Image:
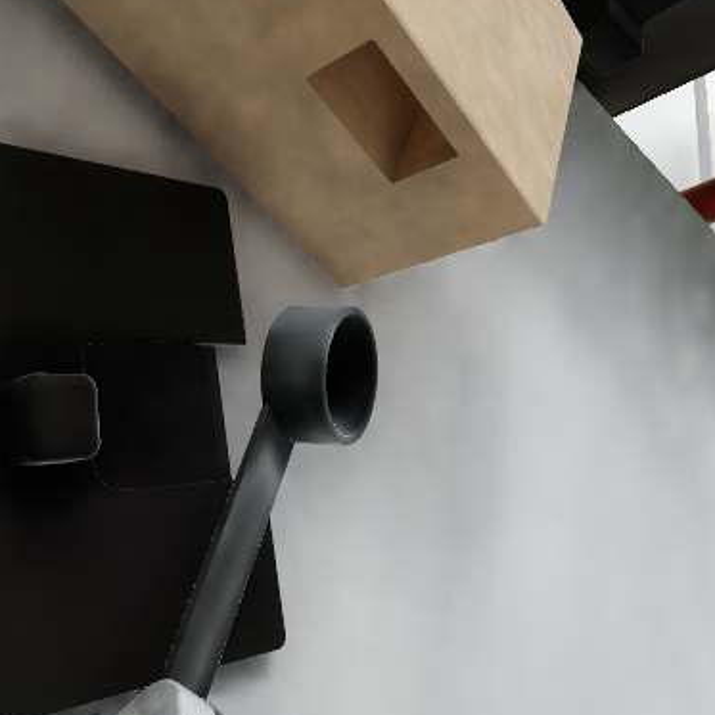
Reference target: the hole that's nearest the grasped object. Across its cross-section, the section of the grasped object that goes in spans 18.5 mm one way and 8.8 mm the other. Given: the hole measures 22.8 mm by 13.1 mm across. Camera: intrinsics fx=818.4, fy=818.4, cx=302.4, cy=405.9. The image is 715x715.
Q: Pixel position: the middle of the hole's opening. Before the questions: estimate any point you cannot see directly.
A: (383, 117)
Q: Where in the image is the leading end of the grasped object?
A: (341, 319)
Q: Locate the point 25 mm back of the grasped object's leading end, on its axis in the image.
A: (288, 475)
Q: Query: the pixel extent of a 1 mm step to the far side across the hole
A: 5.3
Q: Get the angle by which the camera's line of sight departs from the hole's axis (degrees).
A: 41°
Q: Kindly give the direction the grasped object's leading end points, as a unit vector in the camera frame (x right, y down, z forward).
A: [0.28, -0.83, 0.47]
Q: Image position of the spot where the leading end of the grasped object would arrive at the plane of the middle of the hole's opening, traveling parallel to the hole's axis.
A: (394, 162)
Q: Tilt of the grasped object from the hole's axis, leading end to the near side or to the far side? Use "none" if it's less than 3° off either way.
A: none
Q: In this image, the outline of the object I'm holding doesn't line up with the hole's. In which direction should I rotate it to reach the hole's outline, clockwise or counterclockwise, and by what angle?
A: Counterclockwise, 20°.
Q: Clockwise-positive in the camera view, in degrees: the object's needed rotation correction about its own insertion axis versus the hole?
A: -20°
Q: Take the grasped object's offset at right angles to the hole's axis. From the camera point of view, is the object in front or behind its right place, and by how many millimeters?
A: Behind, 7.5 mm
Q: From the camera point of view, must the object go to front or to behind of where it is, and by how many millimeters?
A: To front, 7.5 mm
